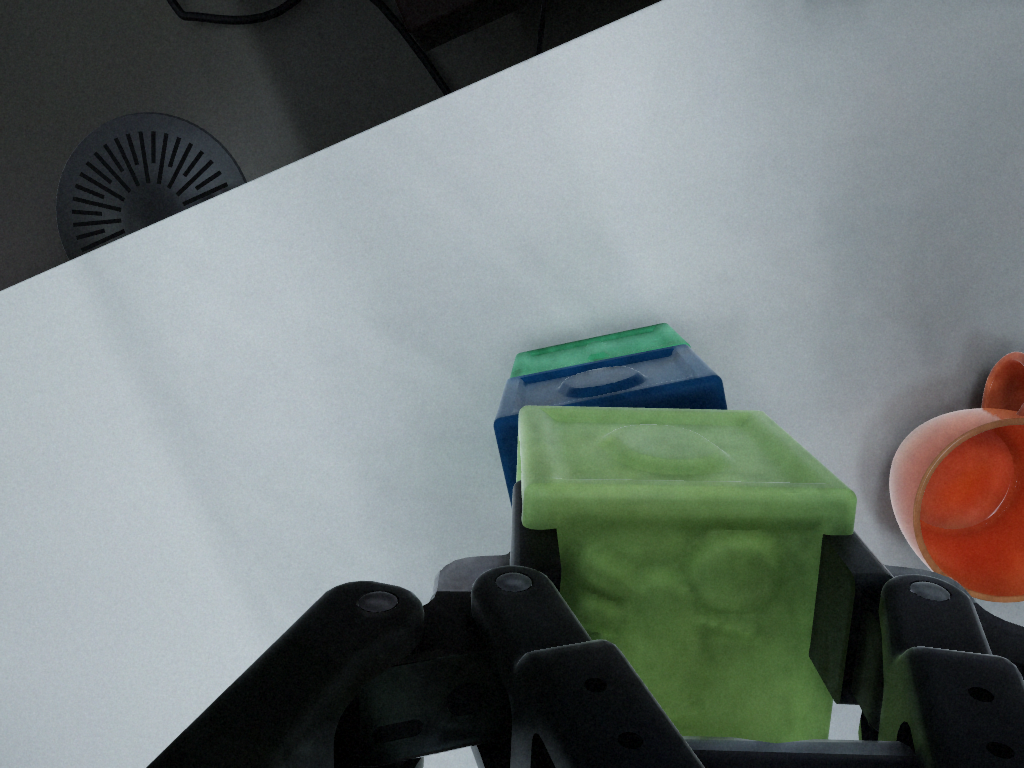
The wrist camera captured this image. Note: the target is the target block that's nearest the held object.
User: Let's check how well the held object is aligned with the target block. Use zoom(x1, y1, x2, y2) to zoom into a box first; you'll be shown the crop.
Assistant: zoom(460, 290, 920, 750)
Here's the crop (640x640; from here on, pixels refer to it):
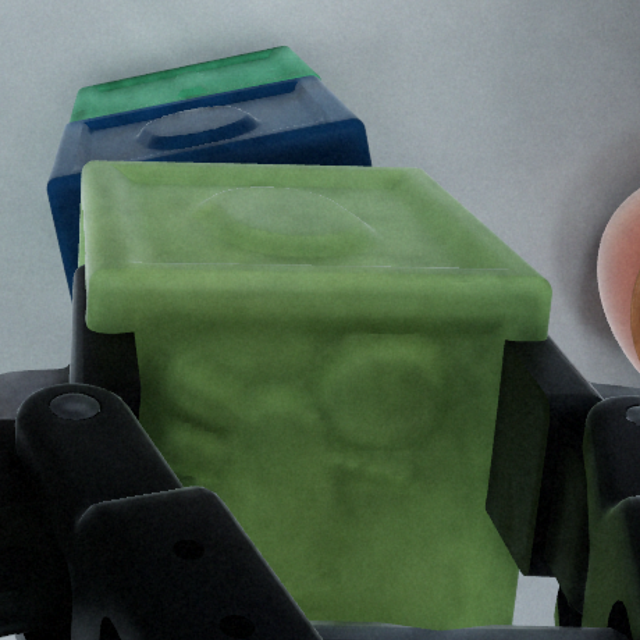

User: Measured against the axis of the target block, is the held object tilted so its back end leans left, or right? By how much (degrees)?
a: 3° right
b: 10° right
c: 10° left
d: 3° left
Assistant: a

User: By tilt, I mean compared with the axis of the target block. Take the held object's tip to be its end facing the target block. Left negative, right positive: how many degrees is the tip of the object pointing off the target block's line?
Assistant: -3°

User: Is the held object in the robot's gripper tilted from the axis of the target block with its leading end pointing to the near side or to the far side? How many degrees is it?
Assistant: 3° to the near side

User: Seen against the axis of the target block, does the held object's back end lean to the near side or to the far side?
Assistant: Far side

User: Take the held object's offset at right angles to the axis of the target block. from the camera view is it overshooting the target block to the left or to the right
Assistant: to the right

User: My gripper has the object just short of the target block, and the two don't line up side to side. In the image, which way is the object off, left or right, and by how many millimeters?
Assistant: Right, 0.8 mm

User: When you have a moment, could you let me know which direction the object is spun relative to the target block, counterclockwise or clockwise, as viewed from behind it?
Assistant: Clockwise

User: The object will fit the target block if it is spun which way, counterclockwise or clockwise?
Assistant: counterclockwise
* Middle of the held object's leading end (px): (242, 322)
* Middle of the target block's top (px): (233, 305)
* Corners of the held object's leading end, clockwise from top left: (79, 157), (425, 165), (395, 477), (70, 471)
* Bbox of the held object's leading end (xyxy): [70, 157, 425, 477]
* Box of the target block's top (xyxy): [43, 118, 418, 480]
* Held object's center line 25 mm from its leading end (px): (268, 388)
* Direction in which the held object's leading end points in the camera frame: [-0.01, -0.22, 0.98]
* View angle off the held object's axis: 23°
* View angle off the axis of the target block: 19°

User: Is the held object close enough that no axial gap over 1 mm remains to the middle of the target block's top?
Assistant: No
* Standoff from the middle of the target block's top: 8.6 mm
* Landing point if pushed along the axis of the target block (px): (238, 305)
